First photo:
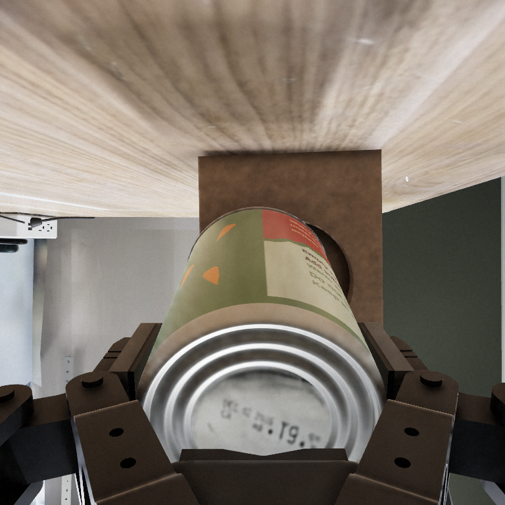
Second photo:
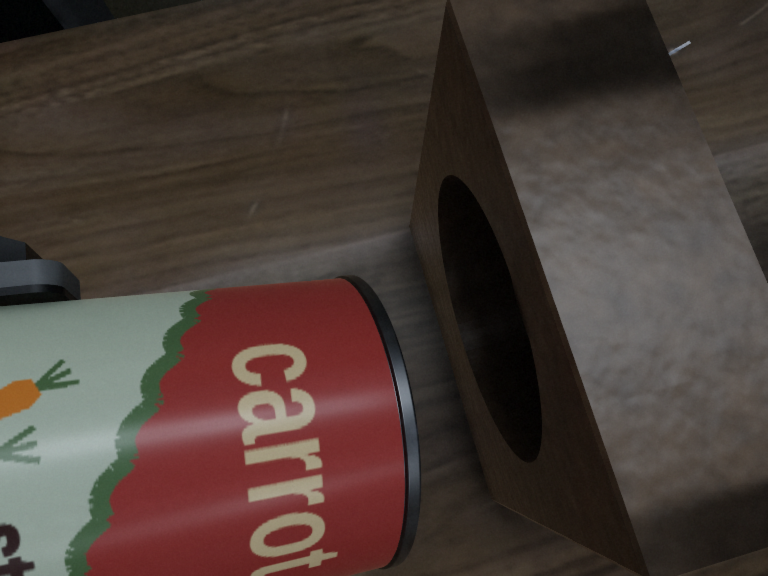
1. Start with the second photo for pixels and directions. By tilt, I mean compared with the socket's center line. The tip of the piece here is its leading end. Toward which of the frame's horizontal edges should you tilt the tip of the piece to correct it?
Toward the top edge
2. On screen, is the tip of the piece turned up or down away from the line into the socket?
down
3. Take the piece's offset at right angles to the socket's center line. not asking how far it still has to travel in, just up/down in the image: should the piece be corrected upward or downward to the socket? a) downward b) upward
b
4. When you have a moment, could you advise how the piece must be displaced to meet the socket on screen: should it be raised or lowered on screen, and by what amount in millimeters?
Raised, 14 mm
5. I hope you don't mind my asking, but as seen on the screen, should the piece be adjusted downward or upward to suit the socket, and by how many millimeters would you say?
Upward, 14 mm
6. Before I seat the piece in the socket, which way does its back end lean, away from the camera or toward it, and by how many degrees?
Toward the camera, by 17.4 degrees.
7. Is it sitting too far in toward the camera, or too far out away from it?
Too far out away from it
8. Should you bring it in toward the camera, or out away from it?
In toward the camera
